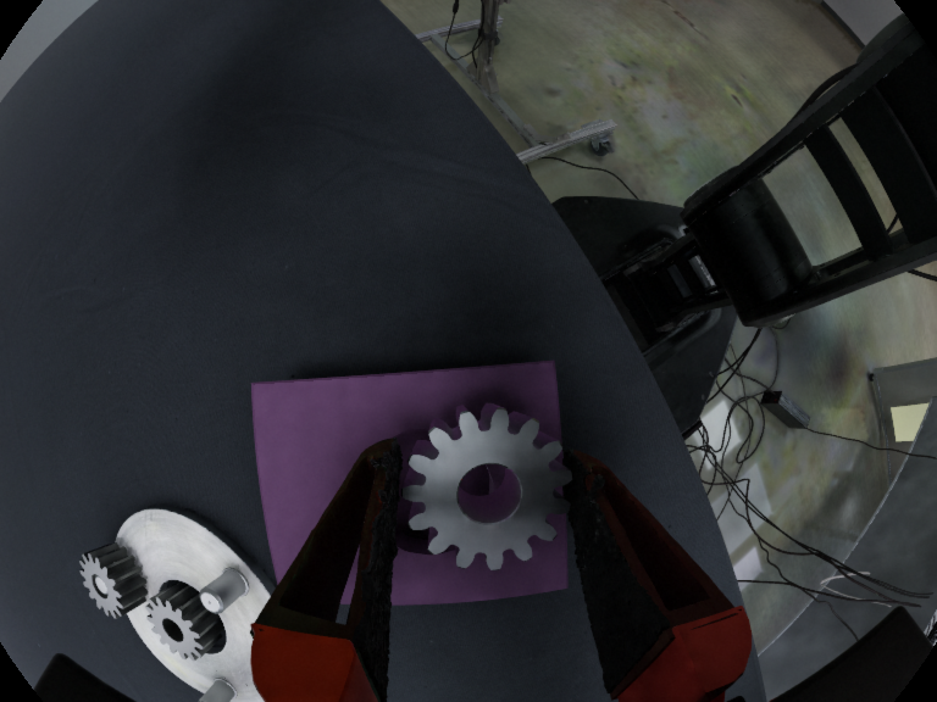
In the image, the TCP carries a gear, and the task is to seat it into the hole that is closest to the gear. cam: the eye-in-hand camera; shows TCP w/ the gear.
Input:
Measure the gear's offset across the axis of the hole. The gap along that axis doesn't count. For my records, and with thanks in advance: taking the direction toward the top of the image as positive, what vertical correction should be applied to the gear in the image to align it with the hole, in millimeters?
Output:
-11.3 mm
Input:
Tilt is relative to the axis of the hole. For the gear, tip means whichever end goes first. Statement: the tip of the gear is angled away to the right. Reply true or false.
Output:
false
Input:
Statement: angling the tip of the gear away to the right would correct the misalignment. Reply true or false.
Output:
true
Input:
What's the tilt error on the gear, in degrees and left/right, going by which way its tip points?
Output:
2° left
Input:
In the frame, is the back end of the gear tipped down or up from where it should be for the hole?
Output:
down
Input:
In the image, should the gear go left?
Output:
Yes
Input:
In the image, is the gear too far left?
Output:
No
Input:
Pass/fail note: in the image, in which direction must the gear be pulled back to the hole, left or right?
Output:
Left
